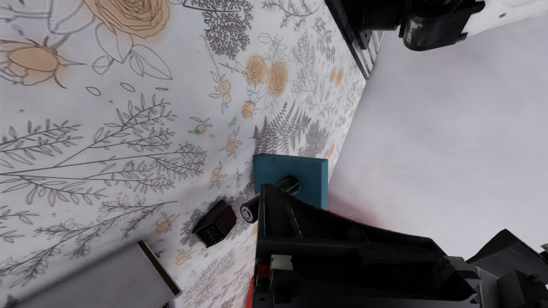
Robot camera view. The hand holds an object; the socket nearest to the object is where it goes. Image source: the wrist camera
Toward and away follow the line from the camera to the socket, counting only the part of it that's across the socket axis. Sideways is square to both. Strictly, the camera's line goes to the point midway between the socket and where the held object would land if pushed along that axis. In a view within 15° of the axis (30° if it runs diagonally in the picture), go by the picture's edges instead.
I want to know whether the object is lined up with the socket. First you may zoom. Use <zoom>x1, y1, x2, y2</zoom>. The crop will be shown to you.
<zoom>220, 140, 320, 240</zoom>
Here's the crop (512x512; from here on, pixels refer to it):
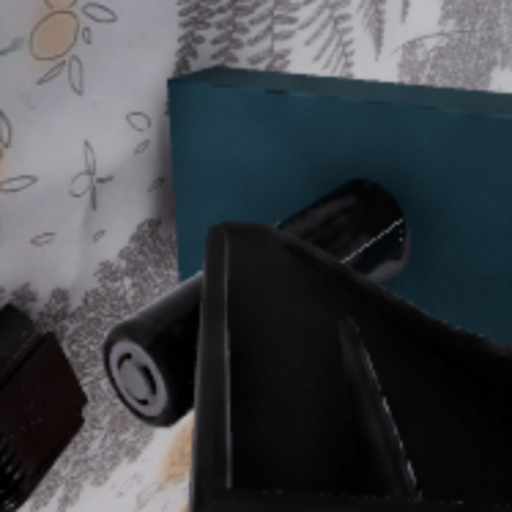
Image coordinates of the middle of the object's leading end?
[372, 216]
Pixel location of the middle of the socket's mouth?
[363, 231]
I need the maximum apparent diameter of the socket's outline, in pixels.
96 px
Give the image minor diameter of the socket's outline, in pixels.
76 px
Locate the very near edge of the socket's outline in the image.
[397, 211]
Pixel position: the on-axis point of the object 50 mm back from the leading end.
[207, 329]
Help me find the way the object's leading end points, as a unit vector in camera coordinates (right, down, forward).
[0.64, -0.28, 0.71]
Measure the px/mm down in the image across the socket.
4.7
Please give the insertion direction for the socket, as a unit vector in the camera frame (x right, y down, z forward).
[0.58, -0.17, 0.80]
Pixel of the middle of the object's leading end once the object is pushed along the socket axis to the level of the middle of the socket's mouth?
[380, 211]
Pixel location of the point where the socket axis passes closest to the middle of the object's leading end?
[354, 236]
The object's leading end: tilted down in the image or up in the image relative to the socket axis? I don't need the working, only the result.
Up
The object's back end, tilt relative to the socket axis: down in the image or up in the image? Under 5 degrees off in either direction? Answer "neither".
neither
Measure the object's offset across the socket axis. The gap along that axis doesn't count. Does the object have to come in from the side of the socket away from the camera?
No
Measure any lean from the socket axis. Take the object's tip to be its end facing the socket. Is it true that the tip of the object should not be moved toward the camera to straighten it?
Yes
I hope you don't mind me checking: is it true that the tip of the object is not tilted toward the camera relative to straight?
No
